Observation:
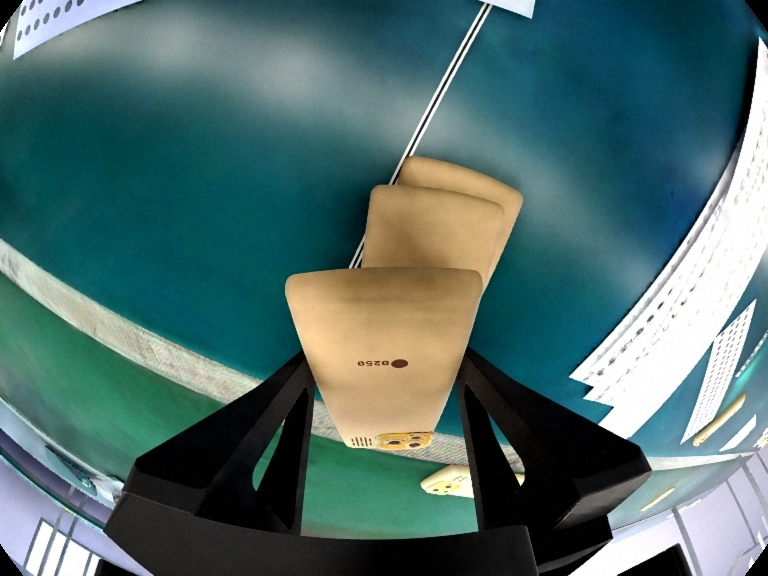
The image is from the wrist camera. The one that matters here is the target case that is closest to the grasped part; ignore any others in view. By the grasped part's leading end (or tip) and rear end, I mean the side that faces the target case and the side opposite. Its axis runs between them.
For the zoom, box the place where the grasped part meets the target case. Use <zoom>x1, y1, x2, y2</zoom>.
<zoom>210, 100, 640, 530</zoom>
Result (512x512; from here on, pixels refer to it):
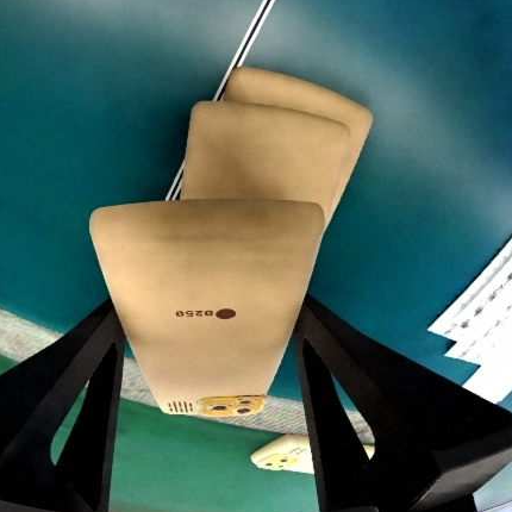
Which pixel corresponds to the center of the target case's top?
(243, 287)
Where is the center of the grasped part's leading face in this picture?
(209, 343)
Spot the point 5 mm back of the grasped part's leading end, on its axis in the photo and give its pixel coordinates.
(209, 356)
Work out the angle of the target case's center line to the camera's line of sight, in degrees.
41°
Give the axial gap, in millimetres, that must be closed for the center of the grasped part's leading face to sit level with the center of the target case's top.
21.2 mm
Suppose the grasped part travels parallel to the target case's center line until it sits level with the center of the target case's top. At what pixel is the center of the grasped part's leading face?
(208, 303)
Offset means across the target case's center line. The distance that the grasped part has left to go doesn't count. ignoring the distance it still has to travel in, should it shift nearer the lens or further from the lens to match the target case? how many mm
nearer the lens, 6.5 mm
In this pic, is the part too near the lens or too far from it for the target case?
Too far
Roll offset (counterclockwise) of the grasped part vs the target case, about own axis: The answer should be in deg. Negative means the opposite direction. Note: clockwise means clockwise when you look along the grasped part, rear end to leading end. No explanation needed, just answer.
+8
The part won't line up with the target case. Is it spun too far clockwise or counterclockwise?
It's spun 8° too far counterclockwise.
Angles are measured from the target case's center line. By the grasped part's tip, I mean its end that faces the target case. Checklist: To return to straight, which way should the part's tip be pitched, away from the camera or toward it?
The tip should be pitched 14° away from the camera.
